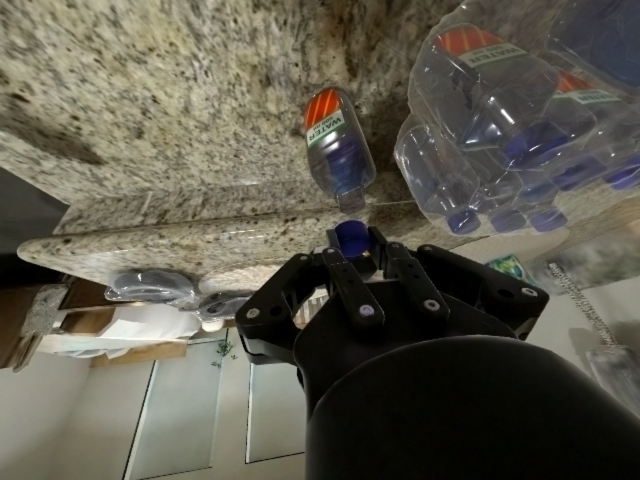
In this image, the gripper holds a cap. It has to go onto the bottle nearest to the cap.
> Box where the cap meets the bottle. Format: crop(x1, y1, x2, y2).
crop(290, 170, 390, 270)
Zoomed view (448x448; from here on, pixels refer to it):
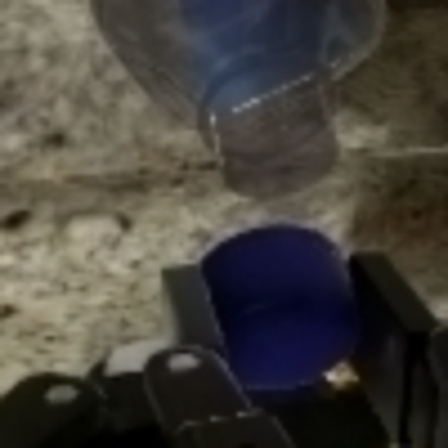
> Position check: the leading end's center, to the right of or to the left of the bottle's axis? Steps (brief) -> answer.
Leading end at (267, 278), bottle at (280, 162)
Gap along the axis ≈ 26.7 mm
Pushed straight on, it lands at (243, 173)
Its miss has a component of 38.4 px to the left
Scale that way ≈ 4.76 px/mm
Offset = 38.4 / 4.76 = 8.1 mm
=> Left
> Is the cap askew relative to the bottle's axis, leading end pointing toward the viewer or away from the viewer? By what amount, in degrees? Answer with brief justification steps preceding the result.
If it were straight, the cap would be seen about 60° from end-on
It's seen about 50° from end-on
Its back end leans 60 - 50 = 10° toward the viewer, so its leading end points away from the viewer
=> 10° away
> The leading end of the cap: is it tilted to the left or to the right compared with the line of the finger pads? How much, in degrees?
0°
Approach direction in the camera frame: [-0.12, -0.86, 0.49]
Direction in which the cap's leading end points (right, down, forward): [-0.07, -0.77, 0.63]
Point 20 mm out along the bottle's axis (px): (299, 239)
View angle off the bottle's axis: 53°
